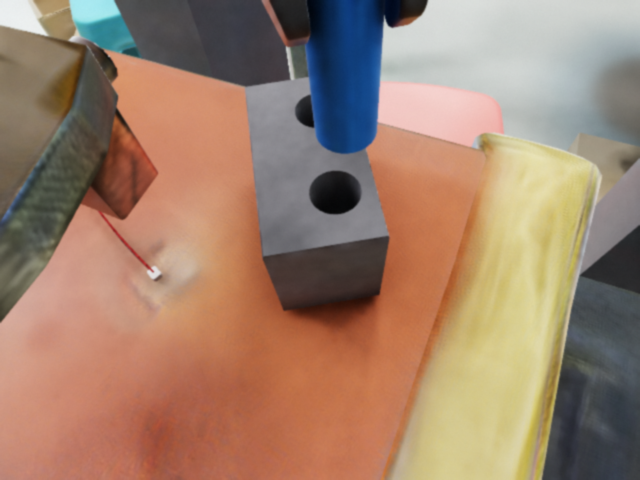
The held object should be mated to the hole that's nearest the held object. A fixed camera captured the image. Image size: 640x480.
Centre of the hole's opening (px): (335, 191)
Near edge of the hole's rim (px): (335, 214)
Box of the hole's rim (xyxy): [309, 170, 361, 214]
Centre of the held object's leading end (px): (346, 132)
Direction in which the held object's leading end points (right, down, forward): [0.07, 0.48, 0.88]
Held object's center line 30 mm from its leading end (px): (342, 10)
